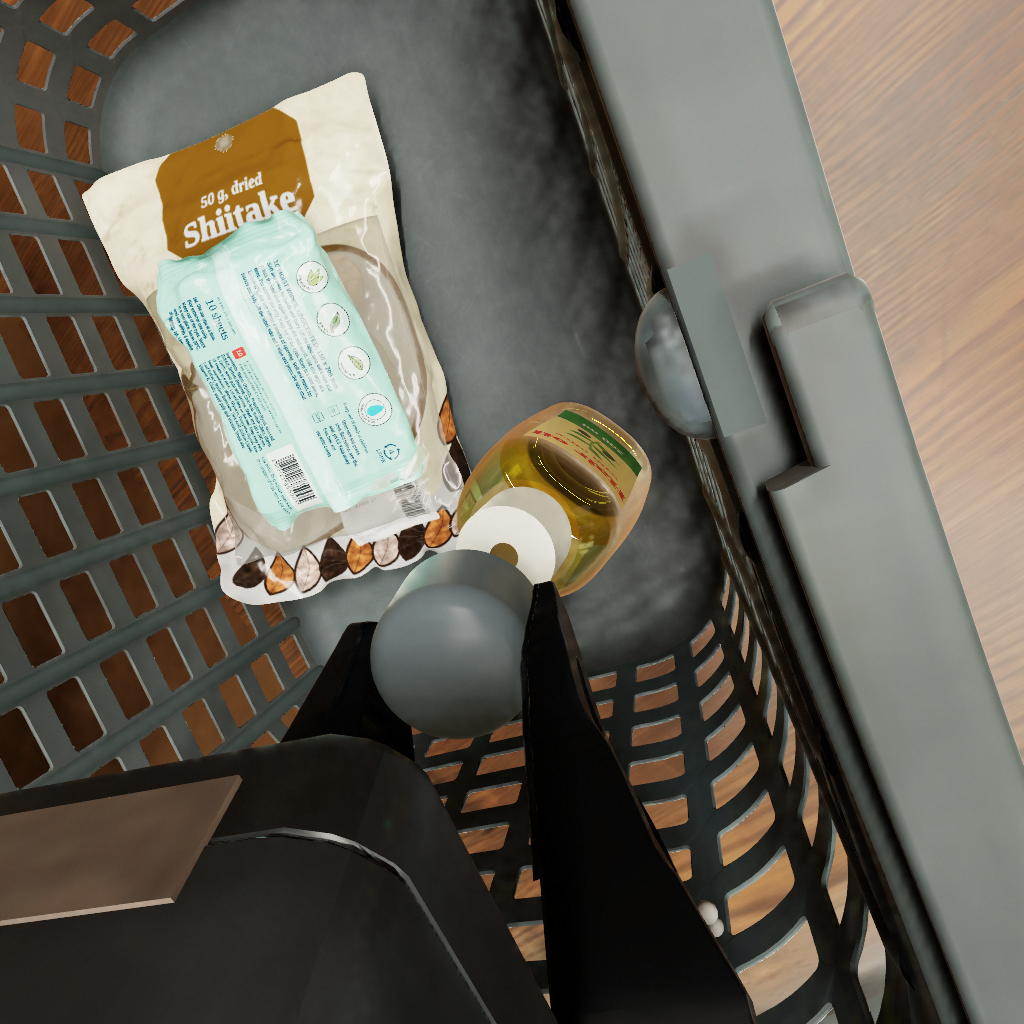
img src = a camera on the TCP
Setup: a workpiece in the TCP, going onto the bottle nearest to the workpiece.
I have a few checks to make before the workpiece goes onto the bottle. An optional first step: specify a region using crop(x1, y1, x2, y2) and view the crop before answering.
crop(370, 480, 670, 780)
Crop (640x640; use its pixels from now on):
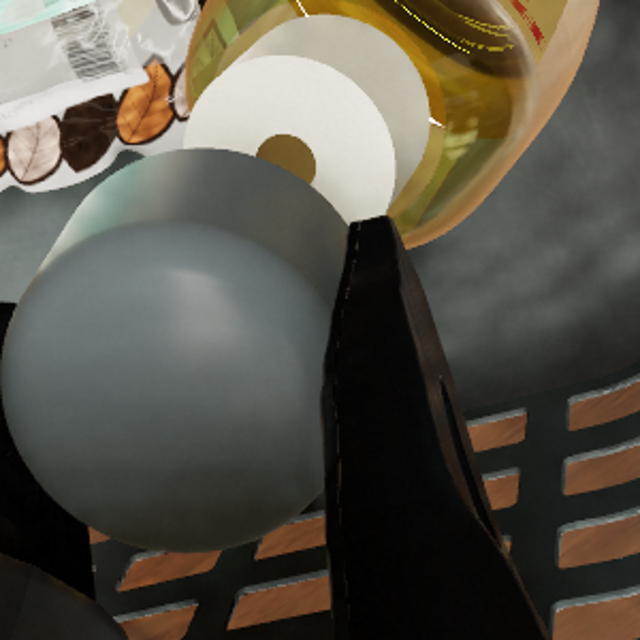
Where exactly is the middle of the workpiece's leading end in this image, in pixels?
[211, 300]
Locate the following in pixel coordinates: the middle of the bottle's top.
[284, 164]
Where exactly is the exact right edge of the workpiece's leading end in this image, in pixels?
[373, 307]
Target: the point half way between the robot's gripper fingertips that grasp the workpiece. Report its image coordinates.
[186, 295]
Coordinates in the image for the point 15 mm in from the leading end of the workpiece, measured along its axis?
[185, 366]
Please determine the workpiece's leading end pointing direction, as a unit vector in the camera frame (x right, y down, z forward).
[0.11, -0.27, 0.96]
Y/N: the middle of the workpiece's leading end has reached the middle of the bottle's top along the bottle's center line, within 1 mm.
no
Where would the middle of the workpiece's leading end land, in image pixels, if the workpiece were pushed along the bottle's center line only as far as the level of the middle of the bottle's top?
[294, 198]
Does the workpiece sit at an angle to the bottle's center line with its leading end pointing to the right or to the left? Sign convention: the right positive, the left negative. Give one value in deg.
-8.7
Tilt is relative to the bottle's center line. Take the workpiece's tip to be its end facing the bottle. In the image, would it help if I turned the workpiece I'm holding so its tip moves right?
Yes
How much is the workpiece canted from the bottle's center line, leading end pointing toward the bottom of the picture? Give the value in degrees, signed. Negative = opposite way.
-1.2
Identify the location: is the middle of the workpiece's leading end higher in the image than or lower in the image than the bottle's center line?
lower
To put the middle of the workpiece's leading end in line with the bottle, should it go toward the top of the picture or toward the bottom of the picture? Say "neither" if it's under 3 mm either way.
up
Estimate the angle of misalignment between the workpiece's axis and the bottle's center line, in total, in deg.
8.8°
